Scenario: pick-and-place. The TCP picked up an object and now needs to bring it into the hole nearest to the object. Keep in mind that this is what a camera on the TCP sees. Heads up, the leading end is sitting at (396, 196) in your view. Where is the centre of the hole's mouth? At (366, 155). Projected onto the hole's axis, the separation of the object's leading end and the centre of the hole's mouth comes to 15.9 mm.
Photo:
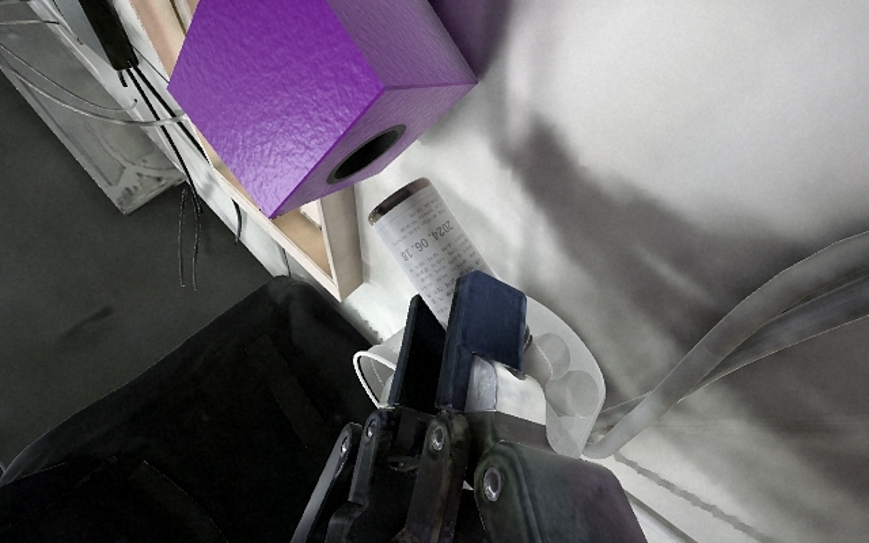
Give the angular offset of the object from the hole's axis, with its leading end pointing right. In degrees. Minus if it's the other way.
1
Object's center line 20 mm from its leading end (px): (431, 248)
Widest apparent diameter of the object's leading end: 74 px
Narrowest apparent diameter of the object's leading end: 10 px
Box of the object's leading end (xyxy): [365, 174, 426, 217]
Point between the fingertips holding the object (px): (464, 293)
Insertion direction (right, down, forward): [-0.58, -0.80, -0.15]
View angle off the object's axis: 83 degrees
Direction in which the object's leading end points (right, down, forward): [-0.57, -0.82, -0.10]
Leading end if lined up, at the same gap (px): (396, 197)
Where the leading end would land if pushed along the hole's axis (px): (365, 154)
